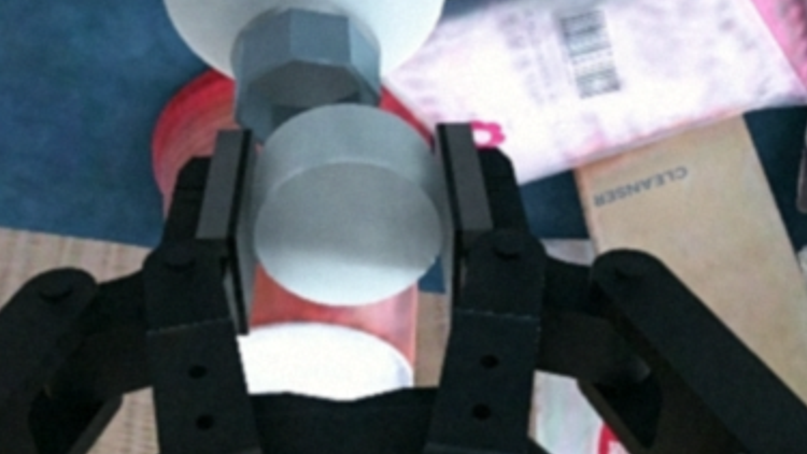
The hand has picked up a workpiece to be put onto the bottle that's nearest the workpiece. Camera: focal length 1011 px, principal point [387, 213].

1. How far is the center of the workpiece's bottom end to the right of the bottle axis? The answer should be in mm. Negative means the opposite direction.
7.2

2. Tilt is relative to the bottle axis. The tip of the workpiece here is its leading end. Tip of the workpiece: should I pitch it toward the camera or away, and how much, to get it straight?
Toward, 12°

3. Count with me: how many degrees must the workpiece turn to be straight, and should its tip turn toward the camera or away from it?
12 degrees, toward the camera.

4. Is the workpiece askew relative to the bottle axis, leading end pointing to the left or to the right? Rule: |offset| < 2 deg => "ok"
ok

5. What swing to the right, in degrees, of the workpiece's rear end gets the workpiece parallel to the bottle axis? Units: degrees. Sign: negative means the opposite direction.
1

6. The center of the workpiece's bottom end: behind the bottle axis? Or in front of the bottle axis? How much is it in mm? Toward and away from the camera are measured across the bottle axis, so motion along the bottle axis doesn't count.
4.1 mm behind

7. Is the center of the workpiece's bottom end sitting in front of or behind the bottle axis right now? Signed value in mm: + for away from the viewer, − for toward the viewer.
4.1
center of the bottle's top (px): [307, 110]
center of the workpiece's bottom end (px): [345, 181]
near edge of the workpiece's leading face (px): [344, 103]
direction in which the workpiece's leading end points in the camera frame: [-0.05, -0.62, 0.78]
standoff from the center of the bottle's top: 16.0 mm
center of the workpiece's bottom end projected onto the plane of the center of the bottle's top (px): [343, 123]
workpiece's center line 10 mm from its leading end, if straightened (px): [347, 221]
